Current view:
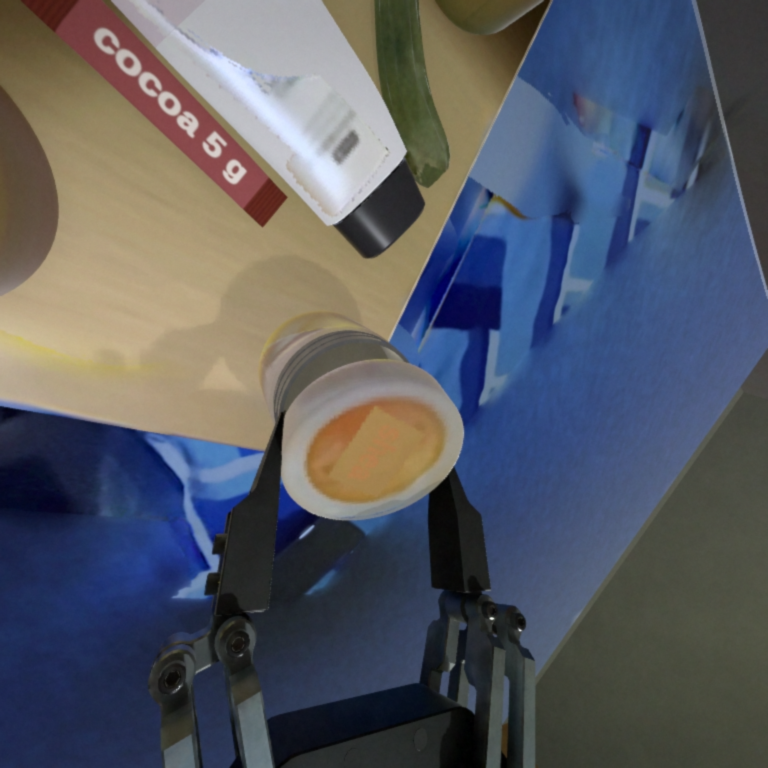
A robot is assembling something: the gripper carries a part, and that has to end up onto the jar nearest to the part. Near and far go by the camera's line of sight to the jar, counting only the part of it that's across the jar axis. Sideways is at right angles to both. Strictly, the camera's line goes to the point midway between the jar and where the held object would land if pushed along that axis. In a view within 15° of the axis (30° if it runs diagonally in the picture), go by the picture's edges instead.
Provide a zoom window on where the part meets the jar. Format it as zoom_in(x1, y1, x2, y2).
zoom_in(190, 270, 480, 560)
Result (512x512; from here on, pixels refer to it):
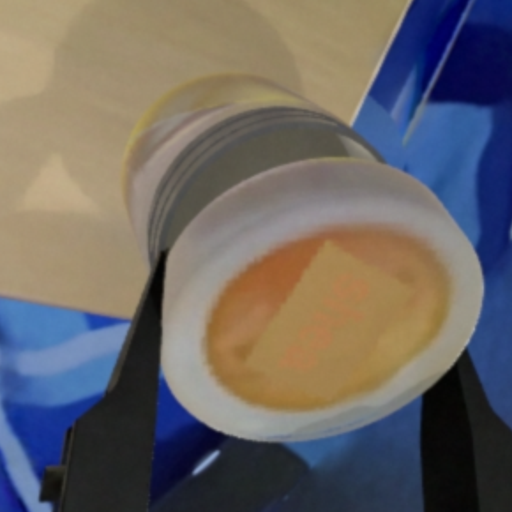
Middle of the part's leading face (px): (315, 288)
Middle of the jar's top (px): (291, 248)
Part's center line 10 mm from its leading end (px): (326, 319)
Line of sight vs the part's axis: 44°
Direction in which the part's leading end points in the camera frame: [-0.27, -0.54, 0.80]
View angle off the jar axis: 34°
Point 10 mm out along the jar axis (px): (307, 267)
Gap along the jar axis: 10 mm
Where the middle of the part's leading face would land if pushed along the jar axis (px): (300, 269)
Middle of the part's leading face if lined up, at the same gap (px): (306, 266)

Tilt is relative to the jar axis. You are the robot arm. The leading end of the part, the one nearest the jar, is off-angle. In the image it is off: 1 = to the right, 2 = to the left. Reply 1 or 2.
1

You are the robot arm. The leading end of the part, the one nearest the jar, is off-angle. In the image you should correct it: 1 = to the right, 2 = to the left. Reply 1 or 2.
2

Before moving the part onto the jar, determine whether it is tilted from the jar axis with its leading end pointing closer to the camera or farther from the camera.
Closer

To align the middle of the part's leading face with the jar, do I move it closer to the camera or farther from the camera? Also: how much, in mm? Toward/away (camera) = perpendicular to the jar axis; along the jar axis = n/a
7 mm closer

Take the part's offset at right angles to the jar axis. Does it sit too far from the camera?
Yes.
